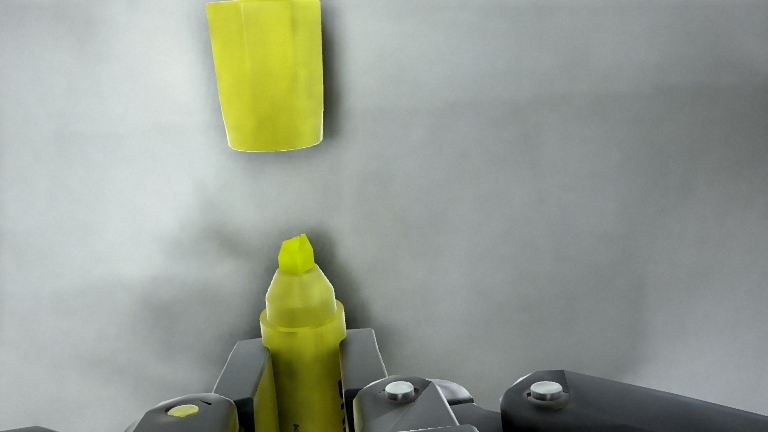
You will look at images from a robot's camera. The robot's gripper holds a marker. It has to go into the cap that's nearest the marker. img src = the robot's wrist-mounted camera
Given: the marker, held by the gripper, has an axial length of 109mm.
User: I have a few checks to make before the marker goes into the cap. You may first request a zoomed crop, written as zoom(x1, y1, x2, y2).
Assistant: zoom(90, 50, 400, 360)
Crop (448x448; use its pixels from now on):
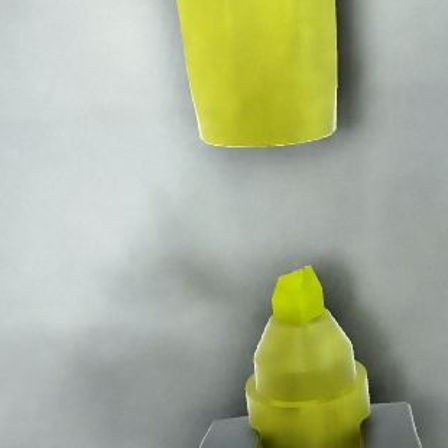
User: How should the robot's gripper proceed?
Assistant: It's lined up and straight, so push it straight in.
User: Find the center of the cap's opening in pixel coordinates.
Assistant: [269, 134]
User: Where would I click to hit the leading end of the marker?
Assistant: [296, 264]
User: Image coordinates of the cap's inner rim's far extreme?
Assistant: [268, 124]
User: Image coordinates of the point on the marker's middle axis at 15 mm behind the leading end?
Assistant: [308, 373]
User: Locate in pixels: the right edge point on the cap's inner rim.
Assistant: [330, 130]
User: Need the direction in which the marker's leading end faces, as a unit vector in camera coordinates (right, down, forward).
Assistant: [-0.06, -0.96, -0.28]
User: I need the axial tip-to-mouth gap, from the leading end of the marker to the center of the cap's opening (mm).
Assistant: 16.7
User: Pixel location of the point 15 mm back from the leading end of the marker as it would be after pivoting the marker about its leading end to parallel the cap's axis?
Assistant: [305, 372]
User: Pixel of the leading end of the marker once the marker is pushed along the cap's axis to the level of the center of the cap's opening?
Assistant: [285, 133]
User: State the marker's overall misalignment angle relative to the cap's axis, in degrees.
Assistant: 2
